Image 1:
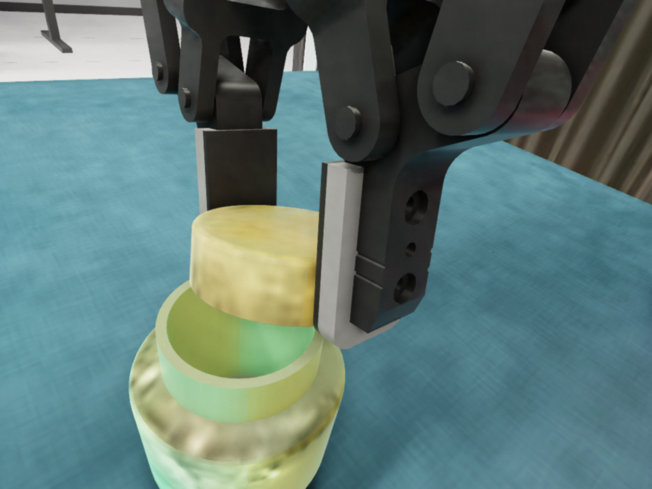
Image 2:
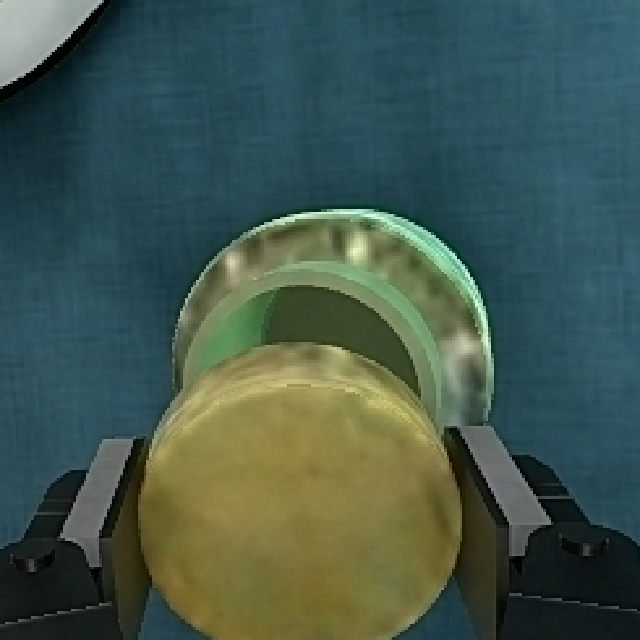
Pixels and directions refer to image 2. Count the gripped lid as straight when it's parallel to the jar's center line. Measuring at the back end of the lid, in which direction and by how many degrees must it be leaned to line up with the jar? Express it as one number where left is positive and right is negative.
+13.5°
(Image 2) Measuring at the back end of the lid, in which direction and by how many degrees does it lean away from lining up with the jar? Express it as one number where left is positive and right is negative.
-13.5°
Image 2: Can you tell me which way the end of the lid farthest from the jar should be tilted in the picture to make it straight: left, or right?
Left
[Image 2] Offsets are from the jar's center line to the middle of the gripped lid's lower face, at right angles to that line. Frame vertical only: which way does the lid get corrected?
Toward the top
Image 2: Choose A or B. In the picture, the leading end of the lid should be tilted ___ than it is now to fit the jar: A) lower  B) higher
A
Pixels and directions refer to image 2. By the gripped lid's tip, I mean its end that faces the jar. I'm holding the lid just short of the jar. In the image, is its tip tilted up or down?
Up
